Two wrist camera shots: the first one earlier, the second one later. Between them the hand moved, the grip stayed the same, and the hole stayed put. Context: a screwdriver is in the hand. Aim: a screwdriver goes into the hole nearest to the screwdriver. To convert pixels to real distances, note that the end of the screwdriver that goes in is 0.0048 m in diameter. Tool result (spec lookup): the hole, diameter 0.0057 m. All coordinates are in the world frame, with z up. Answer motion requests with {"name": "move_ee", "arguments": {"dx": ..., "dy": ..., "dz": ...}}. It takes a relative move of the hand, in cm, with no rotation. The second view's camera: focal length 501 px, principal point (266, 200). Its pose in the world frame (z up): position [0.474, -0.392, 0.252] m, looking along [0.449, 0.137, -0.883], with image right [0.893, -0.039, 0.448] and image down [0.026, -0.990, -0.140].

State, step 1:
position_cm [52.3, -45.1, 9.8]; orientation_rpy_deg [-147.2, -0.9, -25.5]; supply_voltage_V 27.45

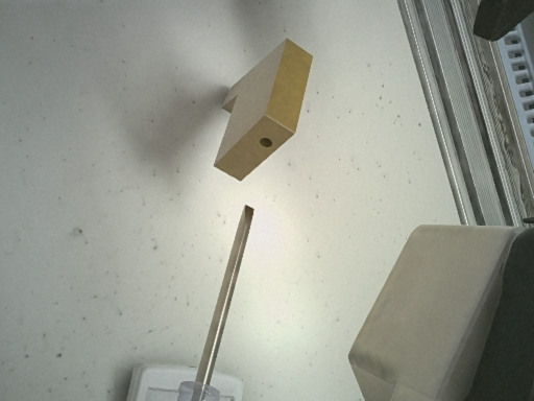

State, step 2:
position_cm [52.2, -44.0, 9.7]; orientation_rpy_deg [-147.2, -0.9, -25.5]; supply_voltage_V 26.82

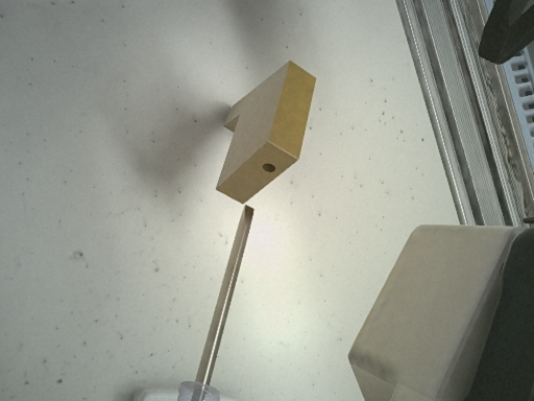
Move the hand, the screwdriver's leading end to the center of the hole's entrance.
{"name": "move_ee", "arguments": {"dx": 1.1, "dy": 1.7, "dz": -0.3}}

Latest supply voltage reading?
26.82 V

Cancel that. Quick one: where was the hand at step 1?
[52.3, -45.1, 9.8]
